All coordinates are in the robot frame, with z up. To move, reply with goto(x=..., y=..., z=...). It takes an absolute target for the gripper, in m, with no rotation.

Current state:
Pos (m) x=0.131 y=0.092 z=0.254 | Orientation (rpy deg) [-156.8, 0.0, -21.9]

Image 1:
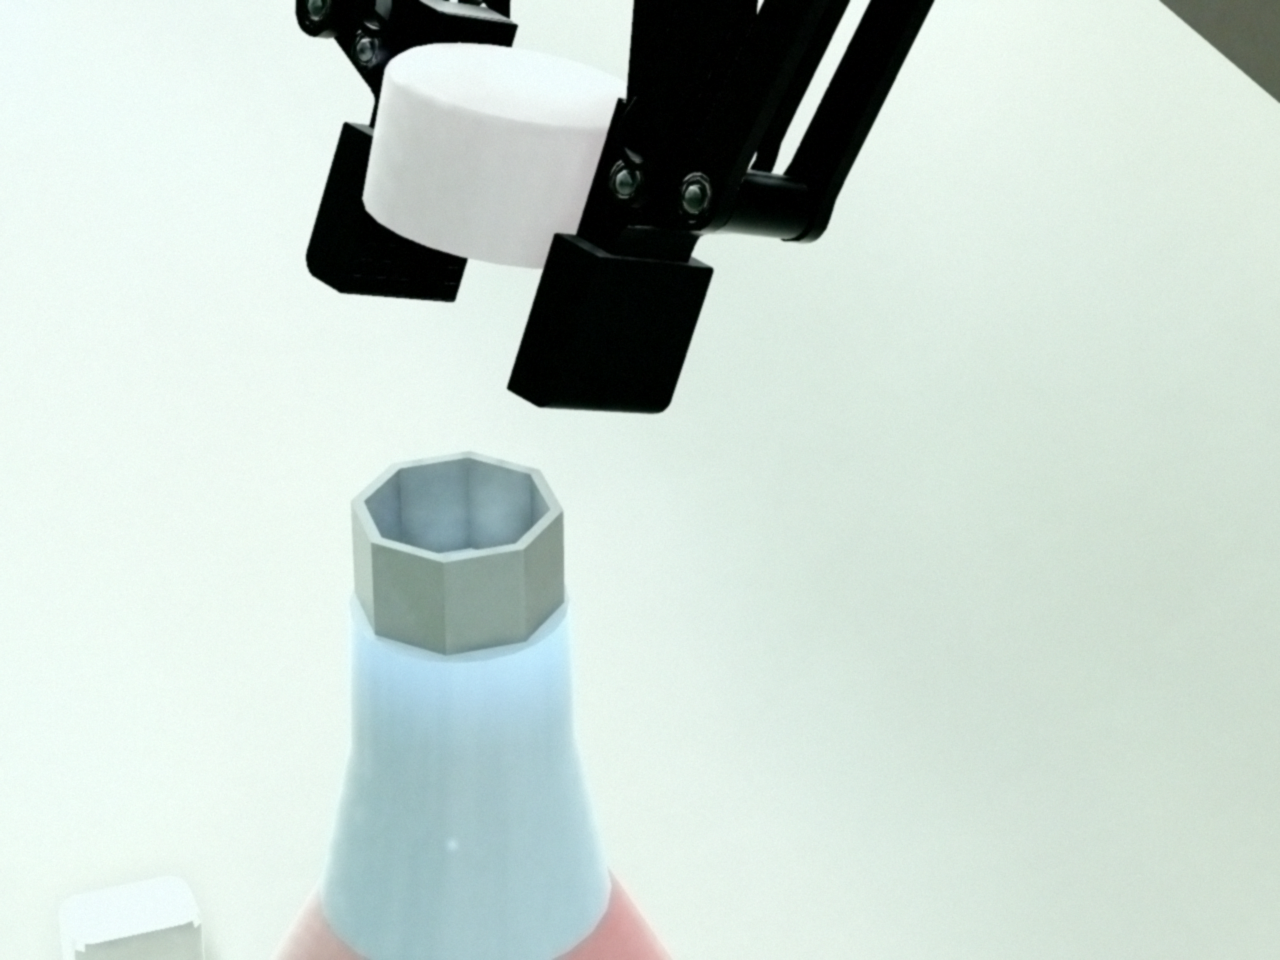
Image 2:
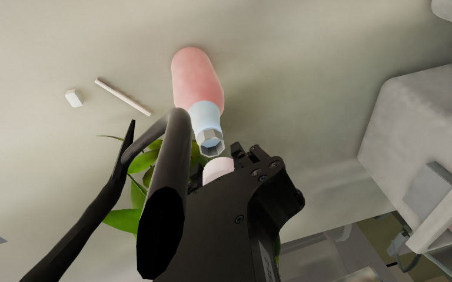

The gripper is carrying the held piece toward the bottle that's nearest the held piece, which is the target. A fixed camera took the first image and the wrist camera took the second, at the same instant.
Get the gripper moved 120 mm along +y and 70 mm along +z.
goto(x=0.131, y=0.212, z=0.324)
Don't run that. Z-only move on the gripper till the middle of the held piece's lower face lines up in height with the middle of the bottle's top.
goto(x=0.131, y=0.092, z=0.217)
